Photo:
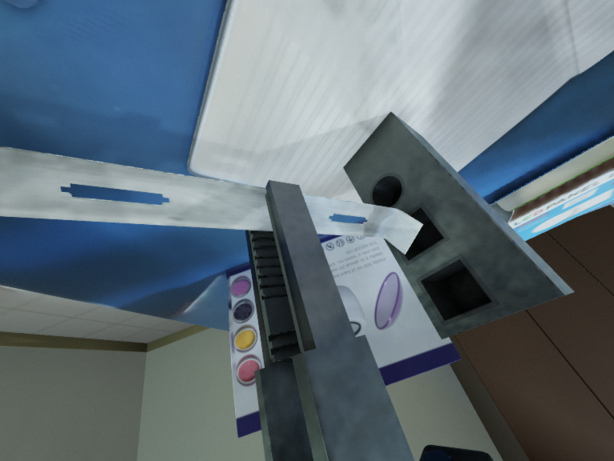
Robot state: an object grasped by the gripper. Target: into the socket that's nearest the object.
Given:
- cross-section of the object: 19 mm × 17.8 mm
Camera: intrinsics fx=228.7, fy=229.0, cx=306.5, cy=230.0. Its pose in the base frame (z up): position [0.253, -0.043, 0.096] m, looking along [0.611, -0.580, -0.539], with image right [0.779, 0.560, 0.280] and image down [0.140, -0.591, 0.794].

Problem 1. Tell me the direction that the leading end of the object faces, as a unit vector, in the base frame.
[0.99, 0.15, 0.00]

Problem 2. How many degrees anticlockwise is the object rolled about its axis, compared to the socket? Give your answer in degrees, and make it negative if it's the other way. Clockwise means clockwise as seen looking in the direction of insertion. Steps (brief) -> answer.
Across its leading end, its midline runs from (393, 245) to (410, 216)
Matched to the socket, that would run from (390, 240) to (414, 220)
So it's rolled about 21° anticlockwise
Final answer: +21

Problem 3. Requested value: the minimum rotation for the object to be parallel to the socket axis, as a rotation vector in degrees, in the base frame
[0, 0, -8]

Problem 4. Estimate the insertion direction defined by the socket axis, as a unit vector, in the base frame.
[1.00, 0.01, 0.00]

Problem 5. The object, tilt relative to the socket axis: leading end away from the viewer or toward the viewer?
Toward

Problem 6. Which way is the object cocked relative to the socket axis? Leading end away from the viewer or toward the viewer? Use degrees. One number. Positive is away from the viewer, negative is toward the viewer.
-5

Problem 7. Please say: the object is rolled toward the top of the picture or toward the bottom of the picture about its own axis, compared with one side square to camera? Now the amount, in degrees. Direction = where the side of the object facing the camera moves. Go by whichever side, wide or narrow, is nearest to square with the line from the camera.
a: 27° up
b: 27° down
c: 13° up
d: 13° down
b

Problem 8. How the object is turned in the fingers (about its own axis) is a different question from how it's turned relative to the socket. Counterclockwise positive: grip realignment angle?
-26°

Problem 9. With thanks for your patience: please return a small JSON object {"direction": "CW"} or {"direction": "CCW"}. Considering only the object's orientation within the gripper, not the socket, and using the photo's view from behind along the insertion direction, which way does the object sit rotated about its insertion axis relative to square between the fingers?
{"direction": "CCW"}

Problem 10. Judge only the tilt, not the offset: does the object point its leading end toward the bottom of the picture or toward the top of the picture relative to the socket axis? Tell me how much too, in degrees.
Up, 6°

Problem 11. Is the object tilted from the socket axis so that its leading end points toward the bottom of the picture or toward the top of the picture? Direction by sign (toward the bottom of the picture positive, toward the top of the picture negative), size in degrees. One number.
-6
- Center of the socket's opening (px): (414, 234)
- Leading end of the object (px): (401, 231)
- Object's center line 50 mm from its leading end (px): (330, 225)
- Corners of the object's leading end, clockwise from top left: (398, 208), (423, 224), (405, 254), (383, 236)
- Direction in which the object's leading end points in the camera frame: [0.86, 0.05, 0.52]
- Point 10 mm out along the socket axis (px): (405, 232)
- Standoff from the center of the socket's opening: 12.8 mm
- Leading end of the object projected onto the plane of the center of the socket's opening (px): (413, 233)
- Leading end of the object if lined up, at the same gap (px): (403, 231)
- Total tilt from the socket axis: 8°
